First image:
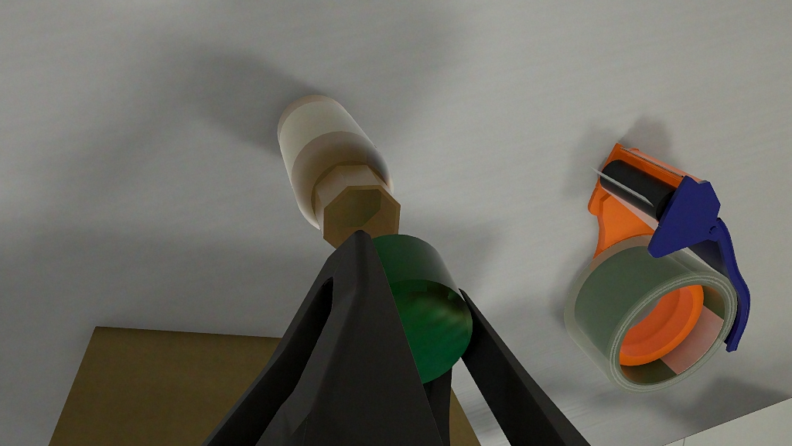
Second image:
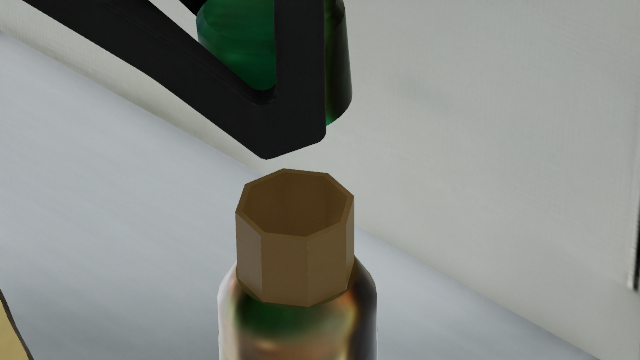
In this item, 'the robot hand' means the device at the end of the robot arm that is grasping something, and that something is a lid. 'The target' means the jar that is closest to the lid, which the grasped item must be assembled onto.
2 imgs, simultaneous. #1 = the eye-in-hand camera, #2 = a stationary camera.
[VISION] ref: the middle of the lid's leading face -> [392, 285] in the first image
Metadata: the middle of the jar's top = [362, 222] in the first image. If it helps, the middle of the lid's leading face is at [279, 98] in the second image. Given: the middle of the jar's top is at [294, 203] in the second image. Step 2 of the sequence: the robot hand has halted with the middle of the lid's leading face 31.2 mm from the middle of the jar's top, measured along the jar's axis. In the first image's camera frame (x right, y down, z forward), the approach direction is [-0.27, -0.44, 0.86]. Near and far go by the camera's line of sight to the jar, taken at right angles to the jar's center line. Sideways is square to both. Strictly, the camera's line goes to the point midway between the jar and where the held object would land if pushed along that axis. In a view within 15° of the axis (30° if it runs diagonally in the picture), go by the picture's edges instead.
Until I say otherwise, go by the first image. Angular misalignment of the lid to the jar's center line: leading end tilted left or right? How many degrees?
Right, 5°
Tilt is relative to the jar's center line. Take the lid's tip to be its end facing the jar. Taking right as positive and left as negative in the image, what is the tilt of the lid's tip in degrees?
5°
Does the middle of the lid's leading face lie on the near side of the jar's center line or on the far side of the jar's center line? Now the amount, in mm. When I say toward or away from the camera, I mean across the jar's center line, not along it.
Far side, 4.5 mm
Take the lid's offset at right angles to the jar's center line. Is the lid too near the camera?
No
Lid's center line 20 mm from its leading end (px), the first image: [407, 332]
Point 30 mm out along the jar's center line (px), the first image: [385, 270]
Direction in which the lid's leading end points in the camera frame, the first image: [-0.19, -0.45, 0.87]
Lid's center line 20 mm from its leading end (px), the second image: [271, 17]
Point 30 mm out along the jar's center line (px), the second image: [290, 93]
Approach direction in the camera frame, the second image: [0.02, 0.79, 0.61]
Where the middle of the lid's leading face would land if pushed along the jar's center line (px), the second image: [283, 214]
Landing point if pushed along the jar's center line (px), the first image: [367, 233]
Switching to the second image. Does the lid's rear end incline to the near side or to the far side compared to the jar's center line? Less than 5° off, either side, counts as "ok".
ok
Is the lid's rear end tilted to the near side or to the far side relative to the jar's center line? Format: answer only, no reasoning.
Far side
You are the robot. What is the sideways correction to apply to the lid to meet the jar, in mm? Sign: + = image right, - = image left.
+2.5 mm
